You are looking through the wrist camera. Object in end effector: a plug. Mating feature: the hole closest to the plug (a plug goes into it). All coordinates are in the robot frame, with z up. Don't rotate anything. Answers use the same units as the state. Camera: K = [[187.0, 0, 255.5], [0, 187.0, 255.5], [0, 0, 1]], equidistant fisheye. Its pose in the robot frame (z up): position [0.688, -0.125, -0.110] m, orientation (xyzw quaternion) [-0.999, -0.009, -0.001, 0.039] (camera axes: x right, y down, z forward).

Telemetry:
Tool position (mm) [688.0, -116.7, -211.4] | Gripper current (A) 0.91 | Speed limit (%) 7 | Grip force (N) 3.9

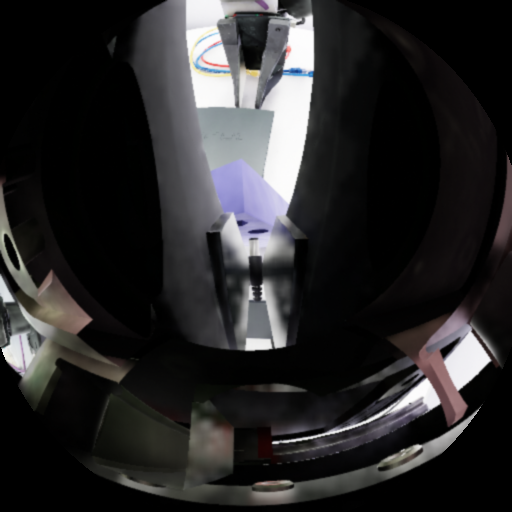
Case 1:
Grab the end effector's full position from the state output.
[688.0, -116.7, -211.4]
